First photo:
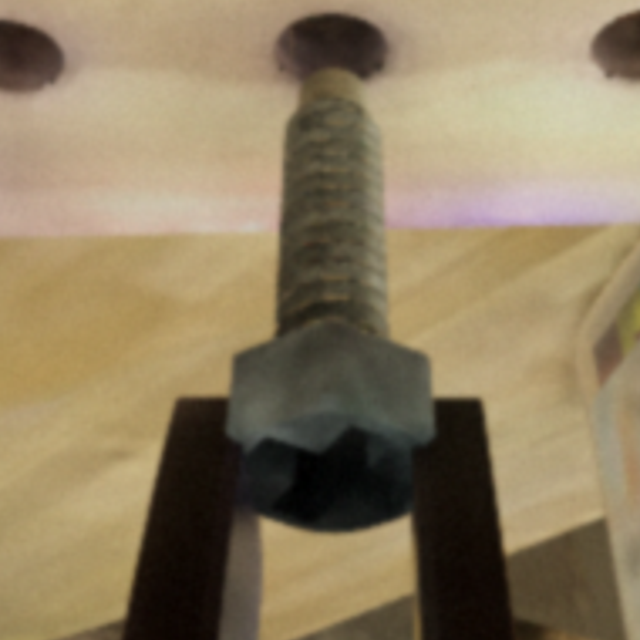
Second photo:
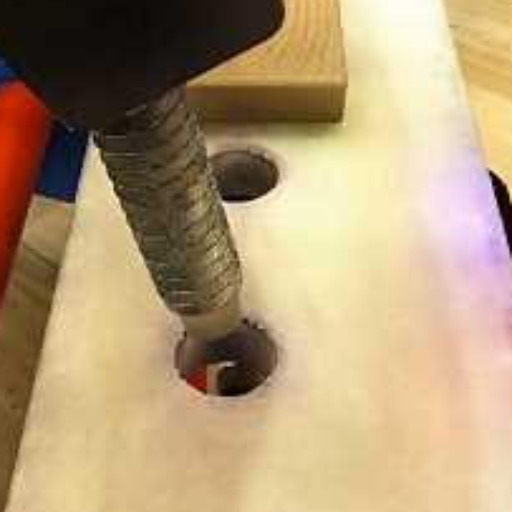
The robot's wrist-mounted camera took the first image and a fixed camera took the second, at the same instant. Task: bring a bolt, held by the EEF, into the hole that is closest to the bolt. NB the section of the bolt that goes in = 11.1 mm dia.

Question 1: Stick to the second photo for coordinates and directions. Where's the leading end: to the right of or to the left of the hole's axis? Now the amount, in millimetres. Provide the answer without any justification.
1.5 mm left

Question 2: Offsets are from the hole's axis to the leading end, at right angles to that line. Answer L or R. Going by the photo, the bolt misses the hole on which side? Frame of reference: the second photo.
L

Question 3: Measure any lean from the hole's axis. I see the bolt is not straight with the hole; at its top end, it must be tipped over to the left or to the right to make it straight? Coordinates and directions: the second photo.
It must be tipped to the right.

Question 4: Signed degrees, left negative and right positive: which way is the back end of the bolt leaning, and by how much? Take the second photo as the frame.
-12°
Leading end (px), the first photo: (333, 92)
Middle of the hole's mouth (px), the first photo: (330, 51)
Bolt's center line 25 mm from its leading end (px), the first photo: (331, 250)
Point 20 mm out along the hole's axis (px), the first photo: (334, 187)
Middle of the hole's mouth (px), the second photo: (225, 354)
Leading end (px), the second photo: (213, 318)
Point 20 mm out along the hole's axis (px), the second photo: (223, 253)
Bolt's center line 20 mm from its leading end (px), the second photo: (175, 213)
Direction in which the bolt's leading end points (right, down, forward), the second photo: [0.25, 0.64, 0.73]
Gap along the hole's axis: 7.5 mm
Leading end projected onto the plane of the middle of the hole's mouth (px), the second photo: (215, 353)
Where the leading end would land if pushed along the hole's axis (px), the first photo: (331, 44)

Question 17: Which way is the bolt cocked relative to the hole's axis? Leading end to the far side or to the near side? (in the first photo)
Far side

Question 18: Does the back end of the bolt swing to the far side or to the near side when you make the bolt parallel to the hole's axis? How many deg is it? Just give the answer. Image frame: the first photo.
11° to the far side

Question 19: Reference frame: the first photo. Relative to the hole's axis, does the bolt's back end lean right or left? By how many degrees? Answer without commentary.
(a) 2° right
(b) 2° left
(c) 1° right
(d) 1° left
b

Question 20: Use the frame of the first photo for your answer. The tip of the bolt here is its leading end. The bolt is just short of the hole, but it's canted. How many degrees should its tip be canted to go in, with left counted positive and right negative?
+2°
